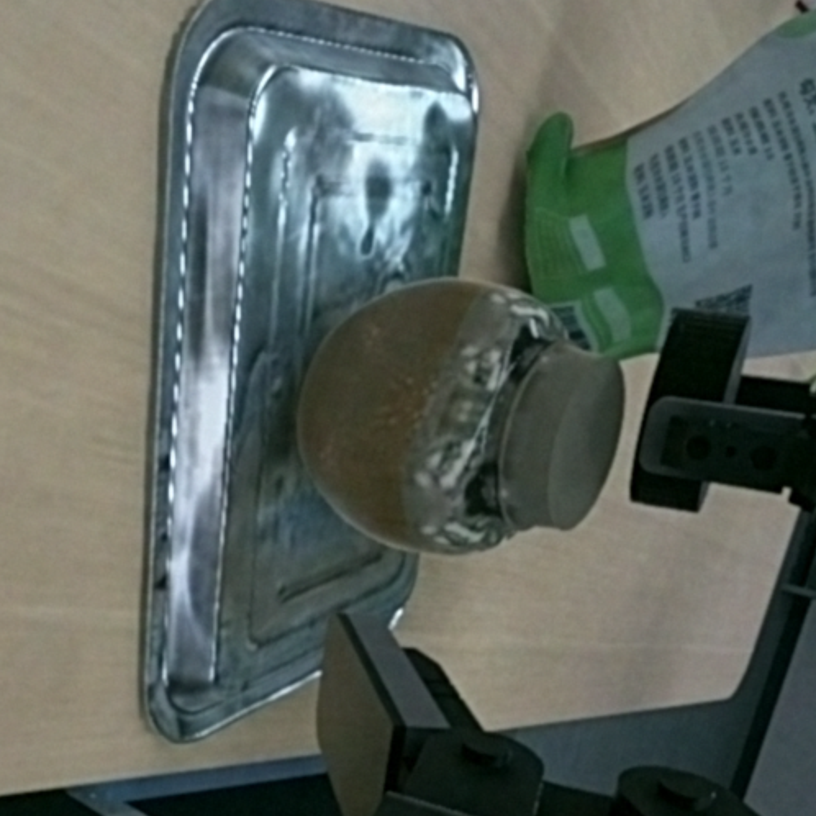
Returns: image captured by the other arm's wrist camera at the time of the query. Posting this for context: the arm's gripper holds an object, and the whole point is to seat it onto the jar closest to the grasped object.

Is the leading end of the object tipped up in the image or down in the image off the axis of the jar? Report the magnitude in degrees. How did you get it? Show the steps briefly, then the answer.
Leading end at (656, 407)
10 mm back along its center line: (691, 412)
If it were straight, that would be at (689, 412)
The difference has a component of 0.4 px up in the image
At about 3.23 px/mm, that's 0.4 / 3.23 = 0.1 mm
Its tail end leans asin(0.1 / 10) = 1° that way, so its leading end points down in the image
Answer: Down, 1°

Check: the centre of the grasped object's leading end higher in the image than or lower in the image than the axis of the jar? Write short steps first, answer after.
Leading end at (656, 407), jar at (588, 445)
Gap along the axis ≈ 7.2 mm
Pushed straight on, it lands at (633, 403)
Its miss has a component of 49.0 px up in the image
Scale that way ≈ 3.2 px/mm
Offset = 49.0 / 3.2 = 15.3 mm
Answer: Higher

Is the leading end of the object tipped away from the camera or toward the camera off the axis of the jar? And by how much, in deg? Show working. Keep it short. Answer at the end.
If it were straight, the object would be seen about 74° from end-on
It's seen about 84° from end-on
Its tail end leans 84 - 74 = 10° away from the camera, so its leading end points toward the camera
Answer: Toward, 10°

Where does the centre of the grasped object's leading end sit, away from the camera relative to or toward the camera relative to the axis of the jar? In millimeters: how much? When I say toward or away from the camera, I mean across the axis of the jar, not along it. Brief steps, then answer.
Leading end at (656, 407), jar at (588, 445)
Gap along the axis ≈ 7.2 mm
Pushed straight on, it lands at (633, 403)
Its miss has a component of 32.7 px away from the camera
Scale that way ≈ 1.06 px/mm
Offset = 32.7 / 1.06 = 30.8 mm
Answer: Away, 30.8 mm
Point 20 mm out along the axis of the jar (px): (656, 458)
